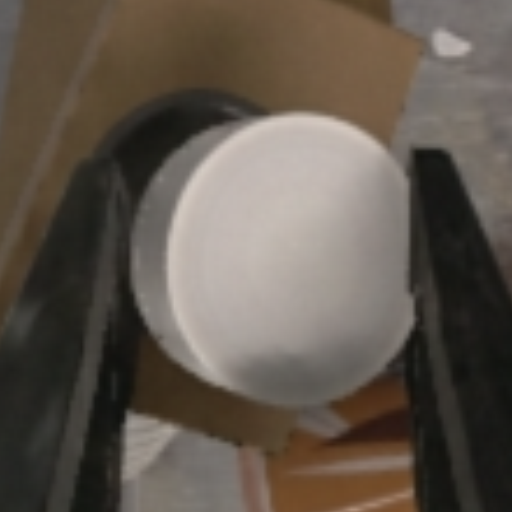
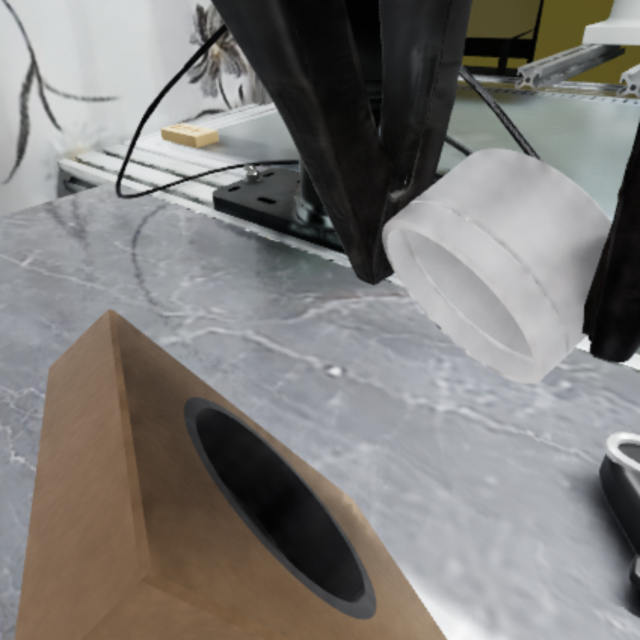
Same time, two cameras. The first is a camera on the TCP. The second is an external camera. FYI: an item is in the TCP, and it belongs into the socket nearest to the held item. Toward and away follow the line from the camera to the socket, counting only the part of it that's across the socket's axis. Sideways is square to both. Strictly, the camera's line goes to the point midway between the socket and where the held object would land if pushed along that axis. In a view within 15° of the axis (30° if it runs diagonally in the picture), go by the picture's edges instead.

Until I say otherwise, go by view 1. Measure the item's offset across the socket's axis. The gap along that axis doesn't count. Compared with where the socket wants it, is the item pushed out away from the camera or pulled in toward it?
Pulled in
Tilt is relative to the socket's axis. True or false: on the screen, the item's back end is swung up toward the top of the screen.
True
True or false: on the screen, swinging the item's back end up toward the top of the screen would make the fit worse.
True
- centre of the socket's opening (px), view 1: (197, 213)
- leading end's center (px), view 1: (255, 248)
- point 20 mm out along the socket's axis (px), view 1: (233, 230)
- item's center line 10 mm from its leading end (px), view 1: (283, 252)
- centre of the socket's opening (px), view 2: (280, 494)
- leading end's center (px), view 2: (453, 303)
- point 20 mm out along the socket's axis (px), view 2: (379, 396)
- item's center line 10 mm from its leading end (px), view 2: (502, 260)
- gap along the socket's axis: 37 mm
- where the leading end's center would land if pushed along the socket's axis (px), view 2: (273, 483)
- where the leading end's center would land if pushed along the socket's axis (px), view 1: (183, 212)
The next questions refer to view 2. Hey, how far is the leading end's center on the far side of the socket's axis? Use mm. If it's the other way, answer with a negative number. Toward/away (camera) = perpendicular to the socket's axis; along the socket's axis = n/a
1
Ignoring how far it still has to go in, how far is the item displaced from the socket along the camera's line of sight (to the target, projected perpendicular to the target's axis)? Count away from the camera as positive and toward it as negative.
+1 mm
